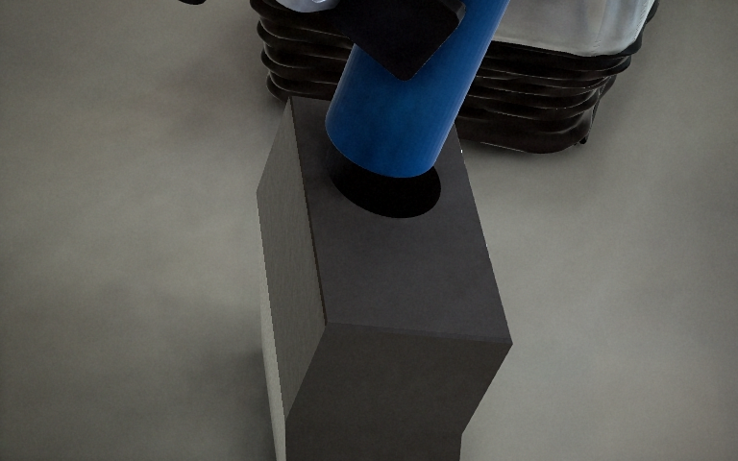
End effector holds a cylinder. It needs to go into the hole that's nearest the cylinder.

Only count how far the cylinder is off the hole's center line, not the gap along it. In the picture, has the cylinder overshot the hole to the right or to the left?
It has overshot to the left.
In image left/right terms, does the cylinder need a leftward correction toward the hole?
No
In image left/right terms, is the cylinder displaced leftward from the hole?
Yes
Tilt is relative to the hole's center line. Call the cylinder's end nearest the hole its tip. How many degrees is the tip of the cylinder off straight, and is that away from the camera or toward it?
4°, toward the camera
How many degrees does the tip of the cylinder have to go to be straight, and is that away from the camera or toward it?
4°, away from the camera
